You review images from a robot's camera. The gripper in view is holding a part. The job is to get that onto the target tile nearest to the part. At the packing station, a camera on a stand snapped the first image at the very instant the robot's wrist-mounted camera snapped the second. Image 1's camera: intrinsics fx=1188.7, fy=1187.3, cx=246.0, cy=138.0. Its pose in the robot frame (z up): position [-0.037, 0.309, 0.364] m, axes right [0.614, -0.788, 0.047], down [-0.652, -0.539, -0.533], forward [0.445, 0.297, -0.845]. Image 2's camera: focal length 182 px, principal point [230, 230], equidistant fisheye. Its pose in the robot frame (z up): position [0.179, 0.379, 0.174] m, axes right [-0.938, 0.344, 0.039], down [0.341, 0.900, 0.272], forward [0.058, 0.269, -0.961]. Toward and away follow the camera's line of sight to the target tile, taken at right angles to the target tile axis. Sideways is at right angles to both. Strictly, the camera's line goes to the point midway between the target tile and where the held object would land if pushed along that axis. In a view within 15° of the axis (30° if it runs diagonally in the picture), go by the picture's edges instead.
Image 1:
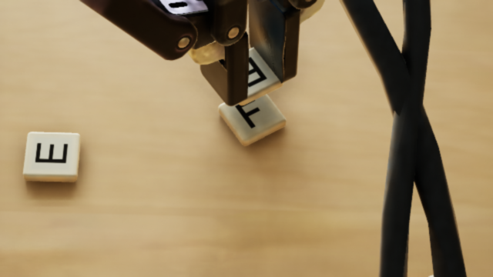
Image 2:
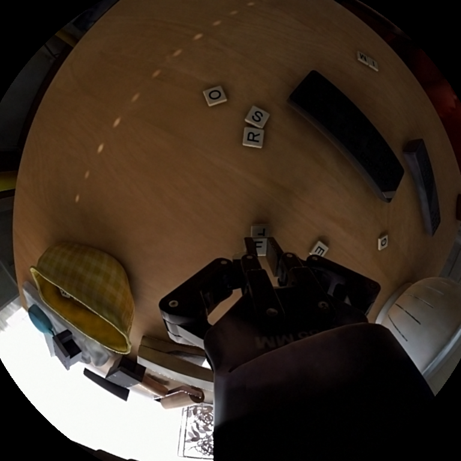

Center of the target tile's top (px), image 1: [252, 112]
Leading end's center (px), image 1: [249, 78]
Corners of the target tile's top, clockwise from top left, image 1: [216, 104], [260, 83], [288, 120], [244, 142]
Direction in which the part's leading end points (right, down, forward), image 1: [-0.04, 0.54, 0.84]
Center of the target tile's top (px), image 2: [260, 234]
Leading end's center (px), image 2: [257, 245]
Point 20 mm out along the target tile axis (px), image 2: [265, 240]
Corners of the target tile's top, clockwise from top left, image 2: [251, 224], [270, 224], [269, 242], [251, 243]
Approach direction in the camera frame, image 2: [-0.04, -0.27, 0.96]
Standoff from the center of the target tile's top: 7.0 mm
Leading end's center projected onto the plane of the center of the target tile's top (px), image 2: [256, 242]
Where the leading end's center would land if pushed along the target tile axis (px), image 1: [248, 89]

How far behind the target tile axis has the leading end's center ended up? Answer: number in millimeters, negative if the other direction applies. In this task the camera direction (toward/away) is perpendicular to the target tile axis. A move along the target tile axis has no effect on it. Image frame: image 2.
5.9

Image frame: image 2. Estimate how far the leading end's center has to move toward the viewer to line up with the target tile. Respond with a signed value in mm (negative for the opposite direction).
5.9

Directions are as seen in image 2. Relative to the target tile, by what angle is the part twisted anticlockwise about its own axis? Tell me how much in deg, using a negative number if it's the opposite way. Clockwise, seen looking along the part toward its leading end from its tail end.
-1

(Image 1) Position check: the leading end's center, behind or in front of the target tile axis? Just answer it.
Behind
